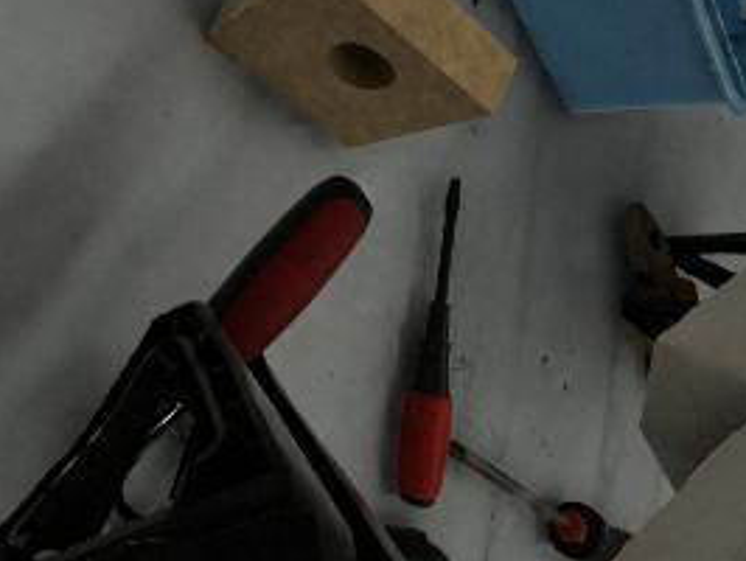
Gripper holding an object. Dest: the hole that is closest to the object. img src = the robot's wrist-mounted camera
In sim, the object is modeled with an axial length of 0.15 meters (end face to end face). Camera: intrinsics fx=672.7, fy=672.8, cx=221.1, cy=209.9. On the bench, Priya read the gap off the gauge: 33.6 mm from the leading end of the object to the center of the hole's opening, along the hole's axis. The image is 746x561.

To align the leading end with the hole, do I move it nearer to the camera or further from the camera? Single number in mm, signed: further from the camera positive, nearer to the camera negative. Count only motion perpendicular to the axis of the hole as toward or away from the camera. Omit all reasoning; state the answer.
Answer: 1.6

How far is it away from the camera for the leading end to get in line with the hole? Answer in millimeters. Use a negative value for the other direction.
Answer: 1.6

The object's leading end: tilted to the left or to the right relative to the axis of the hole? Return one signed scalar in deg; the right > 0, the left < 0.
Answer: 17

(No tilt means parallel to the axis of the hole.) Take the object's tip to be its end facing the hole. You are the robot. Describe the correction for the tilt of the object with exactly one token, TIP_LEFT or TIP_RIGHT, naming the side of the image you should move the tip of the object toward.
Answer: TIP_LEFT

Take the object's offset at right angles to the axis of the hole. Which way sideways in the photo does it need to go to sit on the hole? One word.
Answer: left

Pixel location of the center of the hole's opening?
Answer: (359, 67)

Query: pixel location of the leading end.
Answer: (356, 189)

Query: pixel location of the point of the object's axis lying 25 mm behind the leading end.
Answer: (291, 259)

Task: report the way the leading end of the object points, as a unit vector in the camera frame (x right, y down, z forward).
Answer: [0.68, -0.69, 0.24]

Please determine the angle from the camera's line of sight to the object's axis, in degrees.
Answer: 67

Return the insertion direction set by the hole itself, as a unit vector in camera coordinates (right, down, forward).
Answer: [0.44, -0.86, 0.27]

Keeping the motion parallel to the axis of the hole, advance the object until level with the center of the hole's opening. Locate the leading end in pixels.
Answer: (404, 83)
